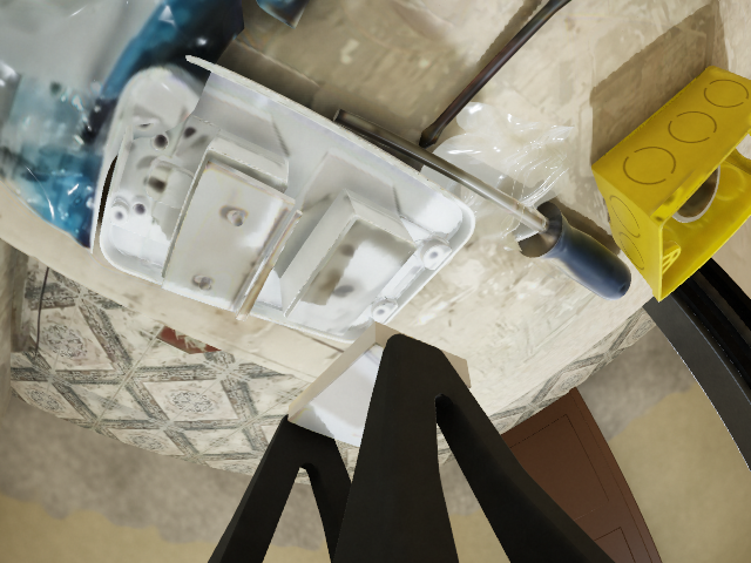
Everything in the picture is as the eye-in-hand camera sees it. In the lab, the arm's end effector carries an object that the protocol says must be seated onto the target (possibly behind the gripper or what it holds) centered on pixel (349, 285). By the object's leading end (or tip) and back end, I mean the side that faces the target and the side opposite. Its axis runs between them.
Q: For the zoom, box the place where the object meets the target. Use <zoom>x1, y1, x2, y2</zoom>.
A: <zoom>200, 150, 570, 520</zoom>
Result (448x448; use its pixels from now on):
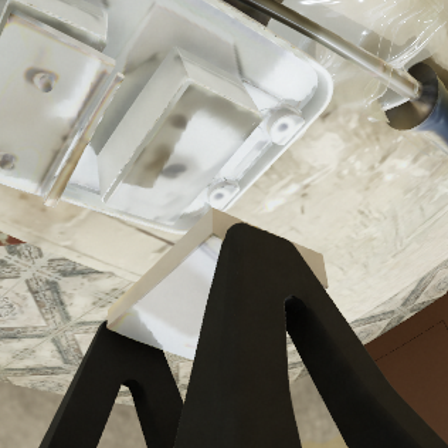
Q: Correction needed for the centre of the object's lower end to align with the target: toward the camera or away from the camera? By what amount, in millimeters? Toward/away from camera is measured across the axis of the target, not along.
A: Toward, 4.3 mm
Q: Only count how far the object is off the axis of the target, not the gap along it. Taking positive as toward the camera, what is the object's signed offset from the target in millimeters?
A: -4.3 mm
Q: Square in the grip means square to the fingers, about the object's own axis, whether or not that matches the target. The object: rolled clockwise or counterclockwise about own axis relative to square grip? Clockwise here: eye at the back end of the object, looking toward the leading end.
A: Counterclockwise
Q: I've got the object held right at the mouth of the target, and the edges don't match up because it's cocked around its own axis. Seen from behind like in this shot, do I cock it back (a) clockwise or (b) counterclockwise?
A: a
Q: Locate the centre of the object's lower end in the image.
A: (205, 287)
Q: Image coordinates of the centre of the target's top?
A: (180, 163)
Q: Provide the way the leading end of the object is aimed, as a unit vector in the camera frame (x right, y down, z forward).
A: [0.00, -0.67, 0.74]
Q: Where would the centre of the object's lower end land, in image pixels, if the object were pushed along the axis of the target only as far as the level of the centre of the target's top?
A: (180, 175)
